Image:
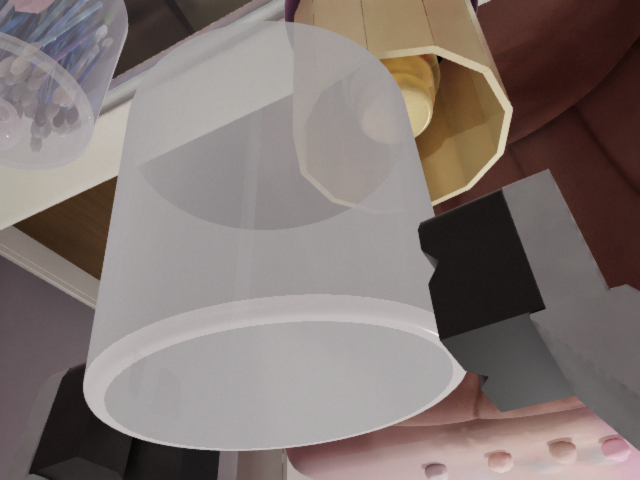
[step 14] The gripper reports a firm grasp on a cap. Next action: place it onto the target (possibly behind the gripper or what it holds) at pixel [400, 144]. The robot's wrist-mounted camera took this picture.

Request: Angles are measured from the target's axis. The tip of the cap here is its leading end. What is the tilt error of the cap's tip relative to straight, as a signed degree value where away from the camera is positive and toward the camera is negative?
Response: -3°

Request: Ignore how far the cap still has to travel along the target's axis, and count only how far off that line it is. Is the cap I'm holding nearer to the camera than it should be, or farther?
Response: It's nearer than it should be.

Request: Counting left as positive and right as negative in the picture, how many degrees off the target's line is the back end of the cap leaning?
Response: -4°

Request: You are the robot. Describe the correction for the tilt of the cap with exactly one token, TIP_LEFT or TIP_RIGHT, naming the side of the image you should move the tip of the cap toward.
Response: TIP_RIGHT

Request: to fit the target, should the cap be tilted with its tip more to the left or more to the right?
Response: right

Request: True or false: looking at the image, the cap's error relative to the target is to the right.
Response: False

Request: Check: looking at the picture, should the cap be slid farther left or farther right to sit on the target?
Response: Farther right
